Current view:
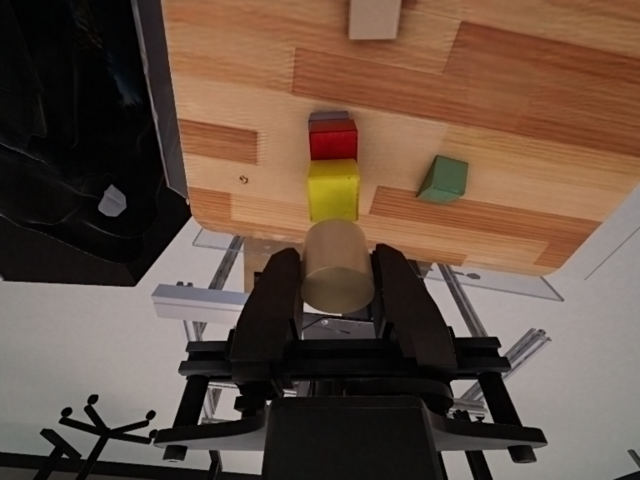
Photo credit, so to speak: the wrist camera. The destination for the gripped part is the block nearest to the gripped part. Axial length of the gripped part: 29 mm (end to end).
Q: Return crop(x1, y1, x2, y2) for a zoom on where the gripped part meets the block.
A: crop(250, 120, 440, 310)
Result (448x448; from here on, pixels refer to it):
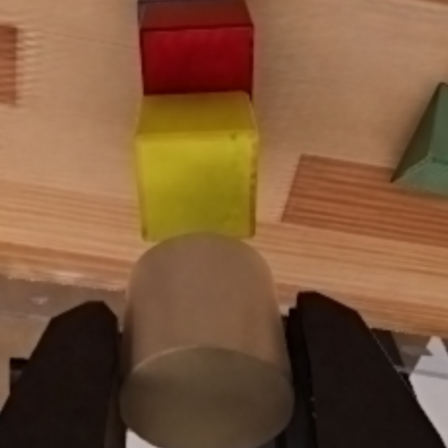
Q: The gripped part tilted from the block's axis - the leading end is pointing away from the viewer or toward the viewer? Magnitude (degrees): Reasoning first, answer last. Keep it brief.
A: Leading end at (200, 290)
20 mm back along its center line: (203, 366)
If it were straight, that would be at (201, 360)
The difference has a component of 6.5 px away from the viewer
At about 4.25 px/mm, that's 6.5 / 4.25 = 1.5 mm
Its back end leans asin(1.5 / 20) = 4° that way, so its leading end points toward the viewer
=> Toward, 4 degrees
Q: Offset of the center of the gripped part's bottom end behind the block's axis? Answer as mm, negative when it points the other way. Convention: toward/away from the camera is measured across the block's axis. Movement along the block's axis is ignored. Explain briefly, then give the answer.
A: Leading end at (200, 290), block at (196, 192)
Gap along the axis ≈ 36.1 mm
Pushed straight on, it lands at (198, 201)
Its miss has a component of 9.2 px away from the viewer
Scale that way ≈ 3.67 px/mm
Offset = 9.2 / 3.67 = 2.5 mm
=> +2.5
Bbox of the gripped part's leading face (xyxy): [126, 230, 274, 342]
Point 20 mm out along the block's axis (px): (196, 236)
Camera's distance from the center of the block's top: 15.4 cm
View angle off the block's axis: 28 degrees
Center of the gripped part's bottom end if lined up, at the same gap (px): (197, 280)
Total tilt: 5 degrees
